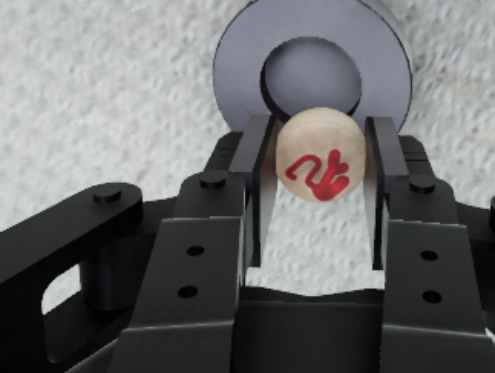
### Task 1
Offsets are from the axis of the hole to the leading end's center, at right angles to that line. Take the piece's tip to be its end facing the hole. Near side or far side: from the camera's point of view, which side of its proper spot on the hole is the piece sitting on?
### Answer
Far side
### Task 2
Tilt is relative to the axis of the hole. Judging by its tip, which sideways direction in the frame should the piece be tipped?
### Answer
Right
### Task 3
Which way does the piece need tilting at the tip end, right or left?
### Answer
Right
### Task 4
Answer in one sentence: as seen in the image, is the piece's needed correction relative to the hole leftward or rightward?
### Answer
Its needed correction is leftward.
